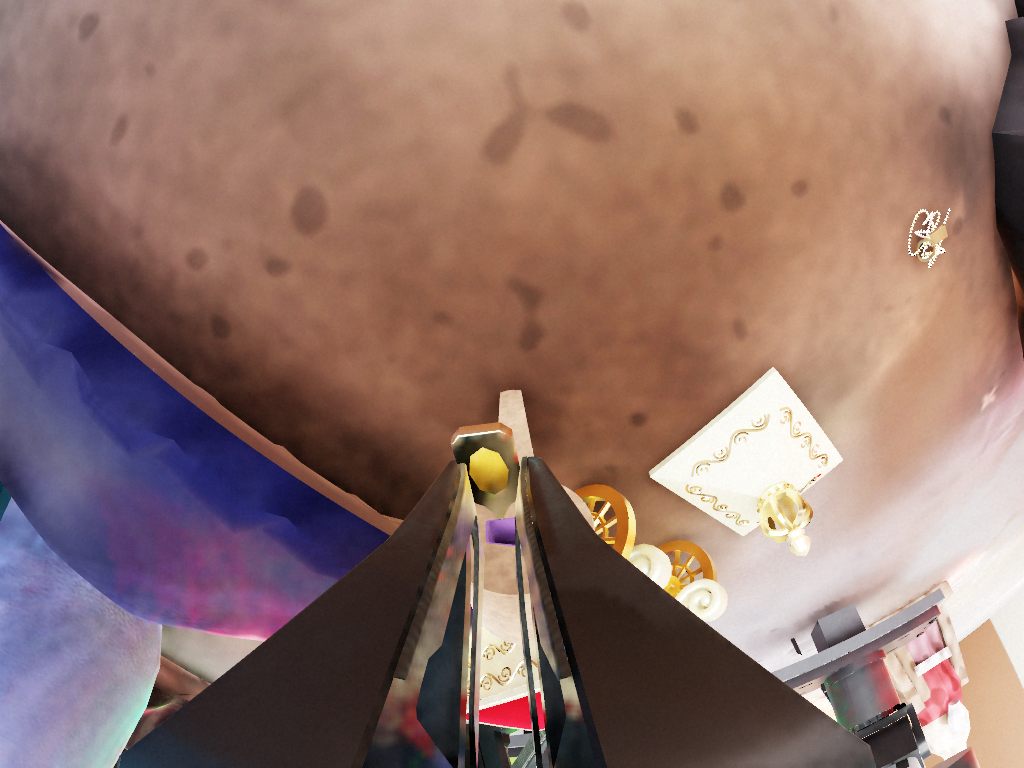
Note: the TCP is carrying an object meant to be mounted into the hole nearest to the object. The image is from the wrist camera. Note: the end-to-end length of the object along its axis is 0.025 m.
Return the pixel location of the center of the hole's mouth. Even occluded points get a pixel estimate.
[519, 531]
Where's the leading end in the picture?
[502, 516]
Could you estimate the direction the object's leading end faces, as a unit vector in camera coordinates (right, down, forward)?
[0.16, 0.84, 0.51]
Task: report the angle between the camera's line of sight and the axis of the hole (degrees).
37°
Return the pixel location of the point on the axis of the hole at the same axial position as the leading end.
[508, 474]
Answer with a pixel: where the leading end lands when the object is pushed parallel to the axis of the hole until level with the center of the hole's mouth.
[515, 569]
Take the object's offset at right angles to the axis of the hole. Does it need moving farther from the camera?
Yes.
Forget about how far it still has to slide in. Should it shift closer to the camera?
No
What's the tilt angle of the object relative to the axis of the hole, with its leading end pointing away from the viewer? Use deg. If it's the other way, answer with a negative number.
-4
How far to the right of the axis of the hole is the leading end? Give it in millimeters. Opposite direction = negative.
-3.4
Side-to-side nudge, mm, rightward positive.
3.4 mm
